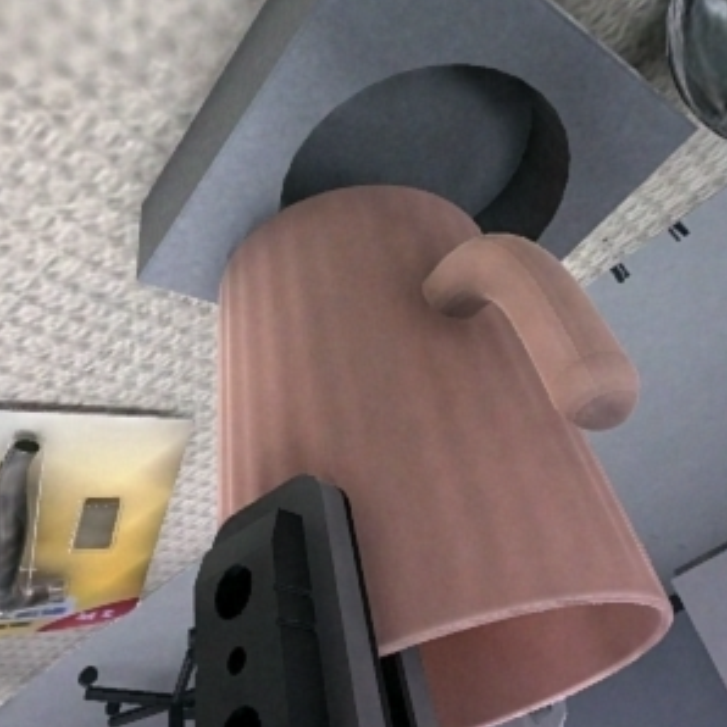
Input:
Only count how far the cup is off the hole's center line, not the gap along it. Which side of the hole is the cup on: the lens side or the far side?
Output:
the far side
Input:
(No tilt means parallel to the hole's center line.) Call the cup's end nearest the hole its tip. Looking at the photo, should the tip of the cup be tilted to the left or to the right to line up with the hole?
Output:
To the left.
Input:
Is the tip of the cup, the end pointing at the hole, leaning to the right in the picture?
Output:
Yes
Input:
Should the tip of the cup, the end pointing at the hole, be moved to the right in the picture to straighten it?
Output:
No
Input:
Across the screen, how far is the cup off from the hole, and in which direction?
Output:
26 mm to the left
